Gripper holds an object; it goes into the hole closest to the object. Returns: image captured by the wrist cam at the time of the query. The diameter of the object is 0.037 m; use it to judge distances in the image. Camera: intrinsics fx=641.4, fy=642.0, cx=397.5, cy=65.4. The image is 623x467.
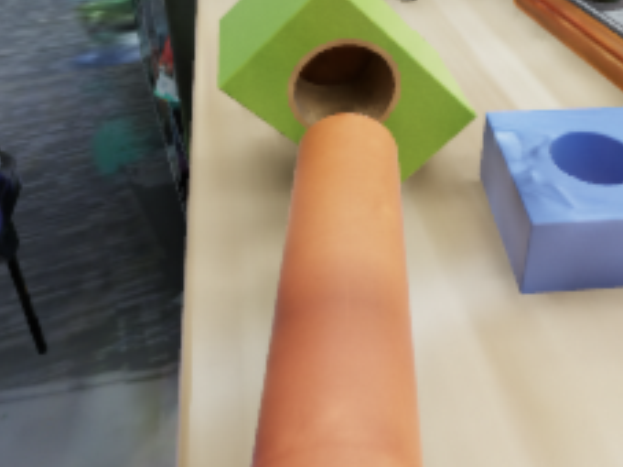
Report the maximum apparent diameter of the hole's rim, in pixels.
102 px
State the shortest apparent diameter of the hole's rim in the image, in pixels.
87 px
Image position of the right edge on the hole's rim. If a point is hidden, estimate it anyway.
(394, 75)
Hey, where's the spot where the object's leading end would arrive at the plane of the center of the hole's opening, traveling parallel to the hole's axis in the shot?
(337, 116)
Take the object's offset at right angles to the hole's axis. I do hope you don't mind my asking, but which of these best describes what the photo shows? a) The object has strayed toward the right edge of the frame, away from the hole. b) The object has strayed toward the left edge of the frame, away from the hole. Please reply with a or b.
b
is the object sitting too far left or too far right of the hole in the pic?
too far left
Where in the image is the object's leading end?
(348, 154)
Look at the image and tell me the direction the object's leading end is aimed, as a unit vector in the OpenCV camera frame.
[-0.05, -0.47, 0.88]
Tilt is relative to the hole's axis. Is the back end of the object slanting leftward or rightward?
It slants leftward.
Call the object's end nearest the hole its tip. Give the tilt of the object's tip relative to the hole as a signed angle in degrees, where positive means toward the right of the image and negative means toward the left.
+10.2°
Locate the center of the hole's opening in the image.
(345, 90)
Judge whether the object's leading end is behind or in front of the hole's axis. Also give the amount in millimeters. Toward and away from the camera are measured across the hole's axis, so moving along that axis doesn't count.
behind, 11 mm
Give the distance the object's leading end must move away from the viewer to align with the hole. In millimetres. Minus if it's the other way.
-11
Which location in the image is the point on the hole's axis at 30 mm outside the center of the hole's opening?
(358, 132)
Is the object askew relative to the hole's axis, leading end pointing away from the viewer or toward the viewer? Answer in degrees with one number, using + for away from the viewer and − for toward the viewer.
2.8
